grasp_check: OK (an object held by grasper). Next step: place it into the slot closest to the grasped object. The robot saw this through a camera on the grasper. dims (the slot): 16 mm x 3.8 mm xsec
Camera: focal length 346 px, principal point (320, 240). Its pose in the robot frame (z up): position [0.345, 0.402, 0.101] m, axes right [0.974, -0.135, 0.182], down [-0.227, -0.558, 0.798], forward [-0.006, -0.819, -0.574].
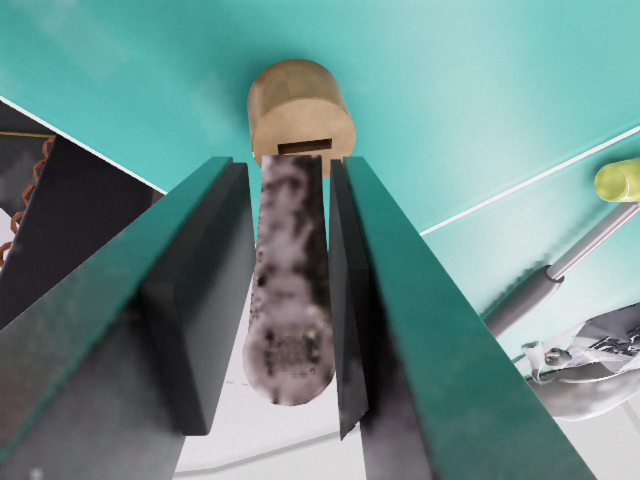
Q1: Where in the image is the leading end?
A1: (292, 157)
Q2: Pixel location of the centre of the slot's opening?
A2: (305, 146)
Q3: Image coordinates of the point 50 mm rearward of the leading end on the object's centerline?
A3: (290, 374)
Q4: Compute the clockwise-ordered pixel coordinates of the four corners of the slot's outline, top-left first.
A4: (277, 144), (332, 138), (331, 148), (278, 154)
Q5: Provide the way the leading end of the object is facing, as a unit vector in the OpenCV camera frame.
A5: [-0.02, -0.96, 0.28]
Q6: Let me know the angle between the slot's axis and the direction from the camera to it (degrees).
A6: 40°
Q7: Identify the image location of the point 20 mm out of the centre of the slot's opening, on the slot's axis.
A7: (317, 196)
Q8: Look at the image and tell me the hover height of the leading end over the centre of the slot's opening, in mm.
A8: 15 mm
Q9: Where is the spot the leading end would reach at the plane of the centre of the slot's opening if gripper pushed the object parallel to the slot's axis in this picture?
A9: (284, 121)
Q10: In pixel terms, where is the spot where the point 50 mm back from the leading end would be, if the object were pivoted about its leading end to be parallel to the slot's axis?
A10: (333, 359)
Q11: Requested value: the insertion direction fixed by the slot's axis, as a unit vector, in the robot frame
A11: [0.00, 0.00, -1.00]
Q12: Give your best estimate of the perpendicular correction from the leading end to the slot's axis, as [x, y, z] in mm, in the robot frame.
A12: [3.9, -9.8, 0.0]
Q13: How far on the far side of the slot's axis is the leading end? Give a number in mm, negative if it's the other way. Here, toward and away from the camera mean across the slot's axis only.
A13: -10
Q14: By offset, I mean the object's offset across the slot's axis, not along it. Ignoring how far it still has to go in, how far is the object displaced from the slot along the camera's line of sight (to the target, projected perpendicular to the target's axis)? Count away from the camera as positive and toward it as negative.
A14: -10 mm
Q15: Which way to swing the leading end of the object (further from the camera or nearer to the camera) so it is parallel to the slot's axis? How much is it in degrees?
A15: Further, 19°
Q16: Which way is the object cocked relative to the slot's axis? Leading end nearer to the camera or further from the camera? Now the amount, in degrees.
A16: Nearer, 19°
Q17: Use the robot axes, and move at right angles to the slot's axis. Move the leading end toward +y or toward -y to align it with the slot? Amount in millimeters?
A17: -y, 10 mm
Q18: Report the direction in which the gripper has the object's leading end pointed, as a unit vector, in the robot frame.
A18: [0.20, 0.31, -0.93]
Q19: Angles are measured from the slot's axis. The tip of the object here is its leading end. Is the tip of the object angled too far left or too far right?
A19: Too far right
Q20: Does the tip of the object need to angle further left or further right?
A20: Further left
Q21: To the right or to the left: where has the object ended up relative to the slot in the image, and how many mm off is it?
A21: To the left, 4 mm
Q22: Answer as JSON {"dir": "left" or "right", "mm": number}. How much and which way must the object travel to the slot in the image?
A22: {"dir": "right", "mm": 4}
